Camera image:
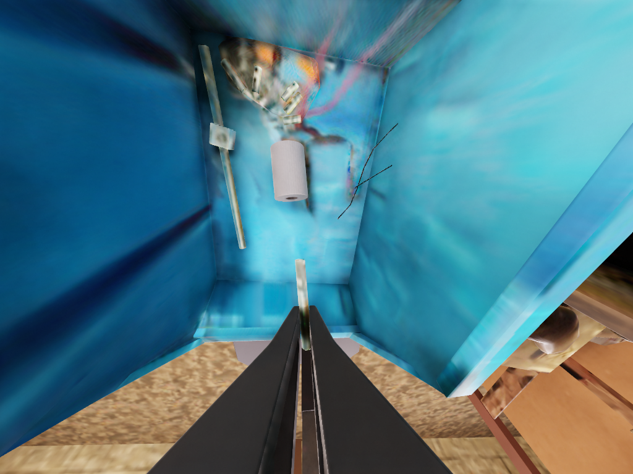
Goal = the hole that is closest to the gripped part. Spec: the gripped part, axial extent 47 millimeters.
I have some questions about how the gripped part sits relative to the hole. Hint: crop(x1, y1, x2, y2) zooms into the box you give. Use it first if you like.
crop(220, 180, 400, 360)
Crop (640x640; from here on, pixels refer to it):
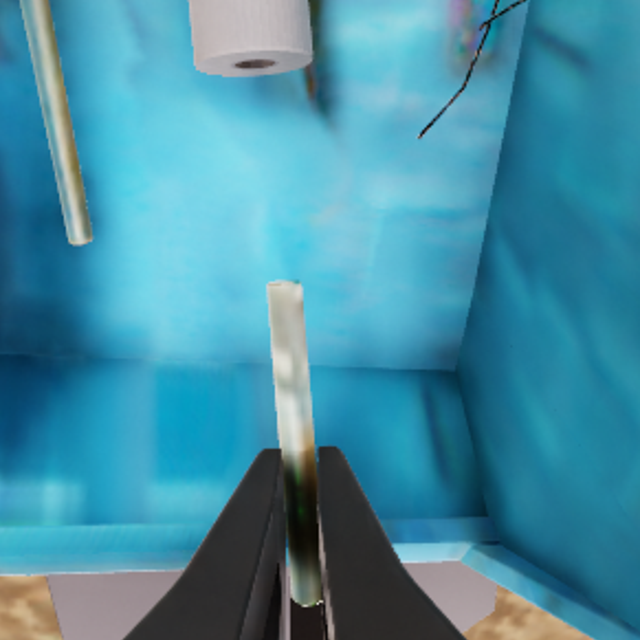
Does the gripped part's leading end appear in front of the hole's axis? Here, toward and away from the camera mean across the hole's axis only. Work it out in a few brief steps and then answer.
Leading end at (283, 281), hole at (254, 64)
Gap along the axis ≈ 33.7 mm
Pushed straight in, it lands at (263, 54)
Its miss has a component of 8.9 px toward the viewer
Scale that way ≈ 1.43 px/mm
Offset = 8.9 / 1.43 = 6.2 mm
=> yes
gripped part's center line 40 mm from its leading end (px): (305, 550)
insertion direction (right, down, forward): [-0.09, -1.00, 0.00]
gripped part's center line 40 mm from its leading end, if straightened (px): (307, 549)
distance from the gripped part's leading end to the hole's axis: 6.4 mm
